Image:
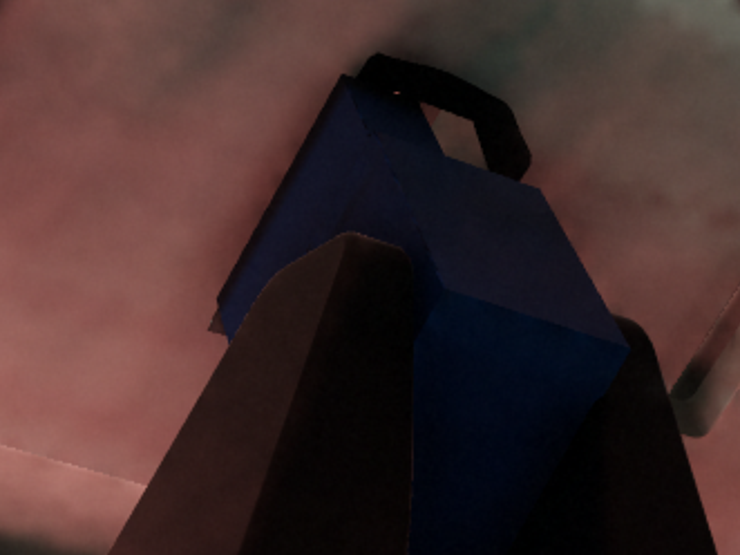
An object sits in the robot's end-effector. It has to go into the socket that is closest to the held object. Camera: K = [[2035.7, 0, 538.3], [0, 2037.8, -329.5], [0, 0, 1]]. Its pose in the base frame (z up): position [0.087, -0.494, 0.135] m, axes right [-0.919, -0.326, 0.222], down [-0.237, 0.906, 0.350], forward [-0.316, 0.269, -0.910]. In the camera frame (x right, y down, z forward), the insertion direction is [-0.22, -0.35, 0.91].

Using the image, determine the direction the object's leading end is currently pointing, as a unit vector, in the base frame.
[0.06, 0.07, -1.00]

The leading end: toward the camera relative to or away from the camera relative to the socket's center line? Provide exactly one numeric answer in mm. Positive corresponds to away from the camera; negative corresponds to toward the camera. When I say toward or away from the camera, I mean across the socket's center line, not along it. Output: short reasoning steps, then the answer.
Leading end at (337, 207), socket at (385, 224)
Gap along the axis ≈ 1.0 mm
Pushed straight in, it lands at (335, 198)
Its miss has a component of 38.2 px toward the camera
Scale that way ≈ 12.54 px/mm
Offset = 38.2 / 12.54 = 3.0 mm
Final answer: -3.0

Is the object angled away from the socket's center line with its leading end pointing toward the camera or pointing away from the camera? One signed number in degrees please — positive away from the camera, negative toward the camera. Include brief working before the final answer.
Leading end at (337, 207)
20 mm back along its center line: (413, 400)
If it were straight, that would be at (384, 417)
The difference has a component of 7.3 px toward the camera
At about 14.03 px/mm, that's 7.3 / 14.03 = 0.5 mm
Its rear end leans asin(0.5 / 20) = 1° that way, so its leading end points away from the camera
Final answer: 1

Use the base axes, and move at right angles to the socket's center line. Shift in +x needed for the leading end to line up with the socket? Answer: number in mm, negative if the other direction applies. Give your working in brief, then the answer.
Move right ≈ 2.8 mm, along [-0.87, -0.48, 0.00]
Move away from the camera ≈ 3.0 mm, along [-0.48, 0.87, 0.00]
x: 2.8 × -0.87 + 3.0 × -0.48 = -3.9 mm
Final answer: -3.9

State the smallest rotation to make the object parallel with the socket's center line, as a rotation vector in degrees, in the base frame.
[-4, 4, 0]

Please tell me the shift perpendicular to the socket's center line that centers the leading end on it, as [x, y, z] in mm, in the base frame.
[-3.9, 1.3, 0.0]

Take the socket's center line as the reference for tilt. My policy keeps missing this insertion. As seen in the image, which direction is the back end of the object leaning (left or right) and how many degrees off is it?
Right, 5 degrees

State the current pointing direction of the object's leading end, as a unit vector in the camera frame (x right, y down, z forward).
[-0.30, -0.30, 0.90]
